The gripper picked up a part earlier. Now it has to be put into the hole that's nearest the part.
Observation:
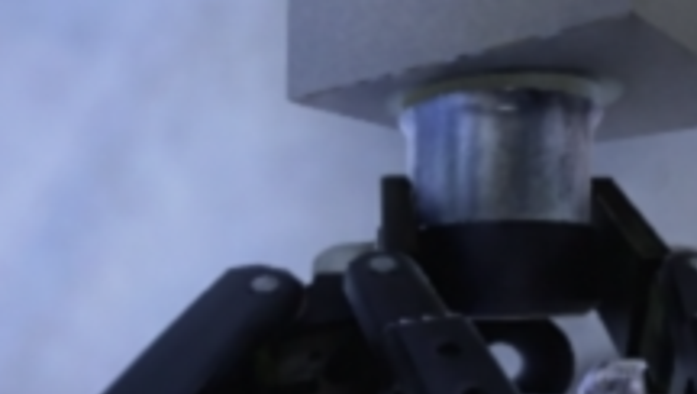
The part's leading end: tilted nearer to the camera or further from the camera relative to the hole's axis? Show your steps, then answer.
If it were straight, the part would be seen about 77° from end-on
It's seen about 73° from end-on
Its rear end leans 77 - 73 = 4° nearer to the camera, so its leading end points further from the camera
=> Further
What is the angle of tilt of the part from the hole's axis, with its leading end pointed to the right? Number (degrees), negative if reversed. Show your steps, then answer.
Leading end at [498, 118]
30 mm back along its center line: [500, 259]
If it were straight, that would be at [503, 260]
The difference has a component of 3.5 px to the left
At about 4.95 px/mm, that's 3.5 / 4.95 = 0.7 mm
Its rear end leans asin(0.7 / 30) = 1° that way, so its leading end points to the right
=> 1
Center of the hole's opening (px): [499, 101]
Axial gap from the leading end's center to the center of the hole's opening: 5.4 mm
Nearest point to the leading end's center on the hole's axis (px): [500, 125]
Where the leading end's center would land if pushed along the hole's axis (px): [497, 94]
